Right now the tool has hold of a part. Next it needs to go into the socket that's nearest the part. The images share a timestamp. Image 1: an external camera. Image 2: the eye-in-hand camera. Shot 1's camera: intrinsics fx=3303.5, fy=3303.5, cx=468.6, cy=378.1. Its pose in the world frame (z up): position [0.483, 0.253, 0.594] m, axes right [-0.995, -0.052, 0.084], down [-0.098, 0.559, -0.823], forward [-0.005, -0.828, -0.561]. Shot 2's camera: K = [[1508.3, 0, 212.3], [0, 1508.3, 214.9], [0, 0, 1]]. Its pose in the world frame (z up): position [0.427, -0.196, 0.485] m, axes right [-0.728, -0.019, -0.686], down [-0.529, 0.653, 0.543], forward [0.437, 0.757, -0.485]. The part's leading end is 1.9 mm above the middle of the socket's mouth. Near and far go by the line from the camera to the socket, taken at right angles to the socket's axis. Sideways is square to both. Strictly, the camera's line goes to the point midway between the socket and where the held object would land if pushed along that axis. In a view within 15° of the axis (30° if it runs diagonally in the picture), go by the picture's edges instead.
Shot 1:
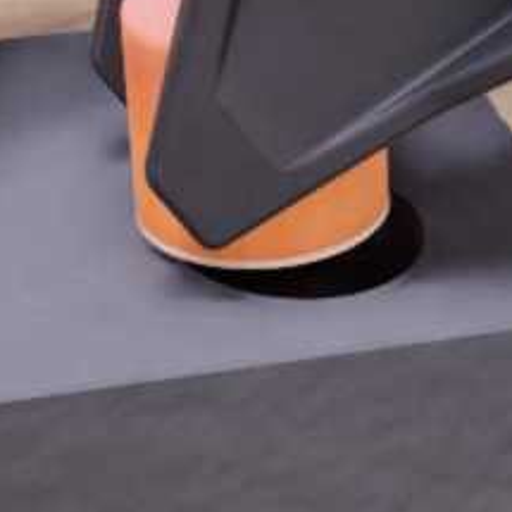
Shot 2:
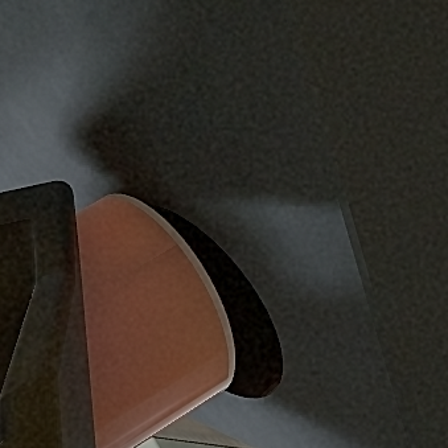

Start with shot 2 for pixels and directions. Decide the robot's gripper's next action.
Swing the part's tail end 7.0° down in the image, pivoting on its leading end. Shift the part 3 mm down in the image and 2 mm closer to the camera. Then guide it straight in.

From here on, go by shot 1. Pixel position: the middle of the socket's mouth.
(294, 227)

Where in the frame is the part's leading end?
(263, 208)

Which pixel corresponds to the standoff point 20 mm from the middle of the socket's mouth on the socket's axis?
(304, 65)

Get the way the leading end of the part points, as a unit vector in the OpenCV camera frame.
[0.03, 0.85, 0.52]

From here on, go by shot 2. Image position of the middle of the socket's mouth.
(194, 302)

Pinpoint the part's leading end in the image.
(162, 294)

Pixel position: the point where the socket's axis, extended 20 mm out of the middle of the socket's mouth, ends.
(72, 403)

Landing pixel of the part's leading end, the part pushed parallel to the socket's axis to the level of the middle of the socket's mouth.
(173, 285)

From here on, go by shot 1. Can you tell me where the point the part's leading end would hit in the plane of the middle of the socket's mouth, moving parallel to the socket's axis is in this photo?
(262, 223)

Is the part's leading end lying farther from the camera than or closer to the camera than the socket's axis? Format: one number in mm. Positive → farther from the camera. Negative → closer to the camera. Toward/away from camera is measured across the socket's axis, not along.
0
